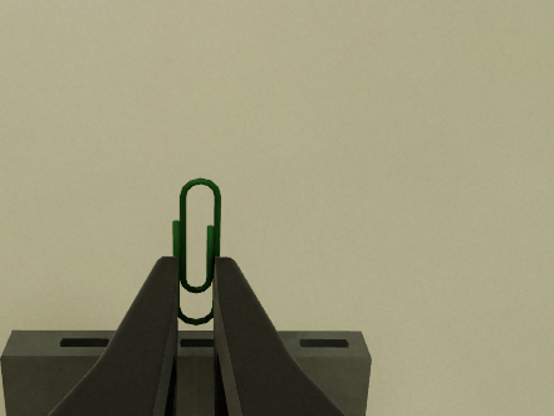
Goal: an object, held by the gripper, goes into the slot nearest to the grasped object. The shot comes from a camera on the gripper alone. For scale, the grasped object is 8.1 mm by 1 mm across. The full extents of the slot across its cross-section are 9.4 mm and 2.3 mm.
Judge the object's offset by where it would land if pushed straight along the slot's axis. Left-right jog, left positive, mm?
-1.6 mm
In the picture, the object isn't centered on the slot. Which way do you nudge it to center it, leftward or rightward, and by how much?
Rightward, 1.6 mm
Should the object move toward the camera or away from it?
away
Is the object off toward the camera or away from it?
toward
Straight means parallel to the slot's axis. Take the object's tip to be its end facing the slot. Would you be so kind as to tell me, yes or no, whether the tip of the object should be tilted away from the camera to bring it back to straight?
No
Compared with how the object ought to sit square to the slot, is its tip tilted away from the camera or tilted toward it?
Away from the camera
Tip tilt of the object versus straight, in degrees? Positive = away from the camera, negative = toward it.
+2°
